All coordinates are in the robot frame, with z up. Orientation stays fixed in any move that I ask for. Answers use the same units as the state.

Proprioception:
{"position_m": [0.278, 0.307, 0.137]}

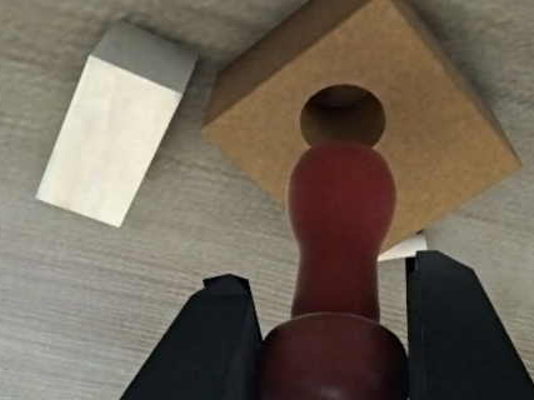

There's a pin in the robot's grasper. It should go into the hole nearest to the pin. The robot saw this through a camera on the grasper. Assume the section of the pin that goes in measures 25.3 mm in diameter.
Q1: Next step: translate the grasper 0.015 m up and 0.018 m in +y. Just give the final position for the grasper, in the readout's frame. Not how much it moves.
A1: [0.278, 0.325, 0.152]

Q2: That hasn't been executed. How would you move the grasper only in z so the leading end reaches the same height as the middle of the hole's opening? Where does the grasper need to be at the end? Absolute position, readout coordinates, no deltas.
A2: [0.278, 0.307, 0.099]
